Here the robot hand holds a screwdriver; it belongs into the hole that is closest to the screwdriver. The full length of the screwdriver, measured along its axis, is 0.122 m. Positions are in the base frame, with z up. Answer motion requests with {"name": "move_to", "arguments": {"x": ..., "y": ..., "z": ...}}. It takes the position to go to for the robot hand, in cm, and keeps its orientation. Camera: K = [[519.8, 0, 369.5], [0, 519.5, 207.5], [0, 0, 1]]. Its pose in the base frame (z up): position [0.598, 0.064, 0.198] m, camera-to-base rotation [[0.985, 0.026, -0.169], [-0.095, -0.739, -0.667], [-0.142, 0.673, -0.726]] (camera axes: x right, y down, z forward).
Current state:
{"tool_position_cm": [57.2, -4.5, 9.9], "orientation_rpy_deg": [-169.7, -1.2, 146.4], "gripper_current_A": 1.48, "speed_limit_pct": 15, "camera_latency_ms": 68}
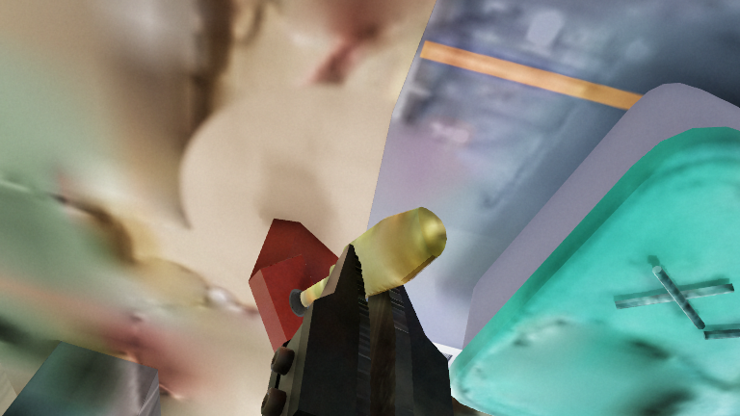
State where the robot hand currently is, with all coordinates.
[57.2, -4.5, 9.9]
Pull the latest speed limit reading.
15%
